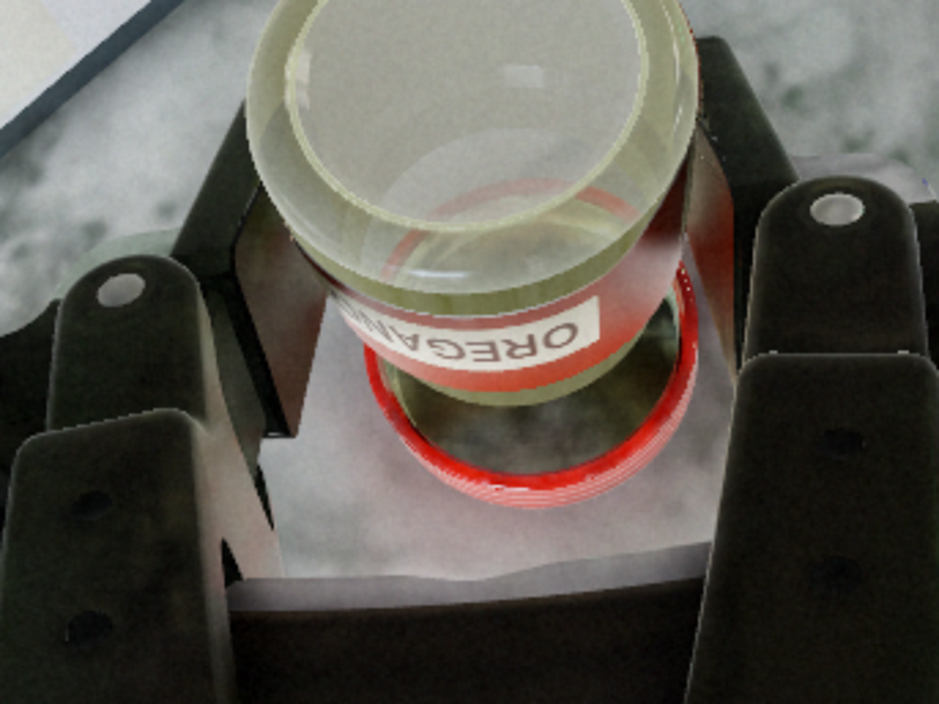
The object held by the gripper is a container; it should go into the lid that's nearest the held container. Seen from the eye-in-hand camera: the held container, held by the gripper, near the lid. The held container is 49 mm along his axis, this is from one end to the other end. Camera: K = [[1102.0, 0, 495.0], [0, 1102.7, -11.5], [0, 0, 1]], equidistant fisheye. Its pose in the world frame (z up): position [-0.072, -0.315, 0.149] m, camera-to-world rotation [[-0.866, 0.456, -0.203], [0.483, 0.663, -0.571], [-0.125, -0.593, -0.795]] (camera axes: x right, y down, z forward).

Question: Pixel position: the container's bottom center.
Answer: (510, 260)

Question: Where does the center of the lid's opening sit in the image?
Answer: (528, 325)

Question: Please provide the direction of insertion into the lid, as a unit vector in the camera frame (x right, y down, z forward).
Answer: [0.13, 0.59, 0.80]

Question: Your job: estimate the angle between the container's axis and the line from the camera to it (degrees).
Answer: 23

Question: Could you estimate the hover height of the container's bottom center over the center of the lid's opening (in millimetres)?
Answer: 1.0

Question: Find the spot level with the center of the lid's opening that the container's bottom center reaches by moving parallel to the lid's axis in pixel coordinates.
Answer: (511, 263)

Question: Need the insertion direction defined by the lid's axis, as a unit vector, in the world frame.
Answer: [0.00, 0.00, -1.00]

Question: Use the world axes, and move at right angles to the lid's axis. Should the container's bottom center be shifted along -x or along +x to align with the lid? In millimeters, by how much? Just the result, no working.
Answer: 2.4 mm +x

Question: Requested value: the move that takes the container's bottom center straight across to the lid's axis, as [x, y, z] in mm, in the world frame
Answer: [2.4, 8.8, 0.0]

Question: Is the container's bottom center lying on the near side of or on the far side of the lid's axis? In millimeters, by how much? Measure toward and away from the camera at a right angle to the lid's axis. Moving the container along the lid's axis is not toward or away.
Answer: 9.1 mm to the far side

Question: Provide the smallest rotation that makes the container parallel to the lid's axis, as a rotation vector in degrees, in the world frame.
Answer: [1, 1, 0]
